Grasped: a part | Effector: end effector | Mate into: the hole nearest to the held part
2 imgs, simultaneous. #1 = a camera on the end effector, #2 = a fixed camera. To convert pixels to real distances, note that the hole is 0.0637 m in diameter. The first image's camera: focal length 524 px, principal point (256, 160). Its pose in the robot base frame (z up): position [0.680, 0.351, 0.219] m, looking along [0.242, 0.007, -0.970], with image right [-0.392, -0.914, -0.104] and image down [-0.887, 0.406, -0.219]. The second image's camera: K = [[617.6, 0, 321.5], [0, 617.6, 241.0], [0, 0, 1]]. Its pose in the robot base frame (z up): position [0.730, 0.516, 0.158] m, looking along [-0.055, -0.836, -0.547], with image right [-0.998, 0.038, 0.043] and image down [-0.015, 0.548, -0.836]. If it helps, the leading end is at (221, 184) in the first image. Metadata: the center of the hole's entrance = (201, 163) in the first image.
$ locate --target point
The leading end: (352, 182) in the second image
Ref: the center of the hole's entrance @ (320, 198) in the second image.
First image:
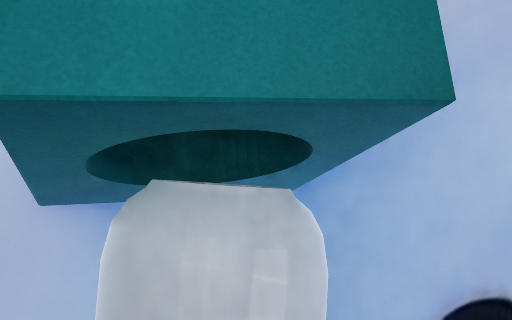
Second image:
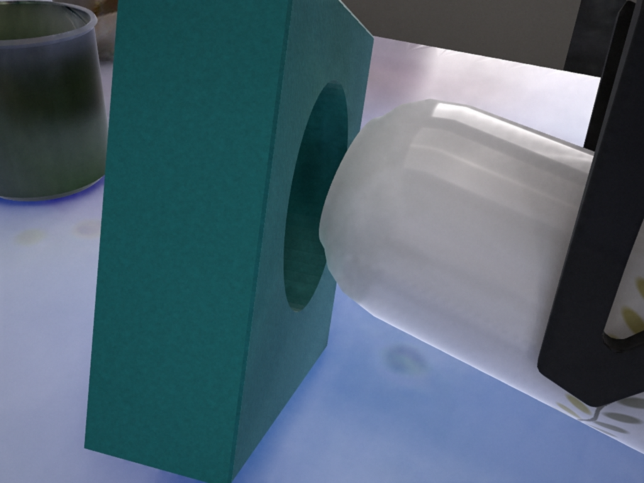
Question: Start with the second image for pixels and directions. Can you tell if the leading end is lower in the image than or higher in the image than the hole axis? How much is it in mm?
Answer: 6 mm higher
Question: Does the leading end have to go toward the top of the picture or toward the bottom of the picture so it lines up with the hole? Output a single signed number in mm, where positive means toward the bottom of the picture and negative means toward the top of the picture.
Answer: 6
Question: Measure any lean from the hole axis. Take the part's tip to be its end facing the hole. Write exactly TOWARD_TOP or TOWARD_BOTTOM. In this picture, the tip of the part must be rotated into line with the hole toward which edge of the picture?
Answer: TOWARD_BOTTOM
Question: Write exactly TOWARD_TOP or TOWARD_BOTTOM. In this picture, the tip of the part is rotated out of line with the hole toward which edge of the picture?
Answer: TOWARD_TOP
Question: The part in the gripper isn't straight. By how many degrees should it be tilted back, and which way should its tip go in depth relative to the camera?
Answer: 4°, tip toward the camera
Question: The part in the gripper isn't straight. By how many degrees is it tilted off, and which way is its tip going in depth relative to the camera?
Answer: 4°, tip away from the camera
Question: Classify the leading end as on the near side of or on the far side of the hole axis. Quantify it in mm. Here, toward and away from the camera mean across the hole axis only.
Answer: 3 mm to the far side
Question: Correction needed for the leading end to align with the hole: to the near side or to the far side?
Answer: near side
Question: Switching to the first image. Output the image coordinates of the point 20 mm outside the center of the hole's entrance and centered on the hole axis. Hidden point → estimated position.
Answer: (207, 232)
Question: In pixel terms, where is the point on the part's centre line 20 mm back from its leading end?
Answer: (216, 256)
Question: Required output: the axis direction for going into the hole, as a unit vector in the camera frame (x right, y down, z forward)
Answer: [-0.10, -0.97, 0.23]
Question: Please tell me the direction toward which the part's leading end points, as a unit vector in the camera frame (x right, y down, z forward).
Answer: [0.07, -1.00, 0.04]
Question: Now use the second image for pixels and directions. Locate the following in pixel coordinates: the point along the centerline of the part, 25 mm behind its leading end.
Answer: (434, 218)
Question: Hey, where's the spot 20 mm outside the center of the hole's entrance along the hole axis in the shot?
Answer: (391, 210)
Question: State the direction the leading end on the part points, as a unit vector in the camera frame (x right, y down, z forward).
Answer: [-0.88, -0.42, 0.25]
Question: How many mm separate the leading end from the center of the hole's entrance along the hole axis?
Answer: 7 mm
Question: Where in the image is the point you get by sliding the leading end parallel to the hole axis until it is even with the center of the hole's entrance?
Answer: (326, 177)
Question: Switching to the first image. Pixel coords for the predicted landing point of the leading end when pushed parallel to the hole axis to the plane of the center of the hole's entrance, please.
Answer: (219, 158)
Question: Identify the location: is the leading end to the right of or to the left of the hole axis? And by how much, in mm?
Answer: 5 mm right
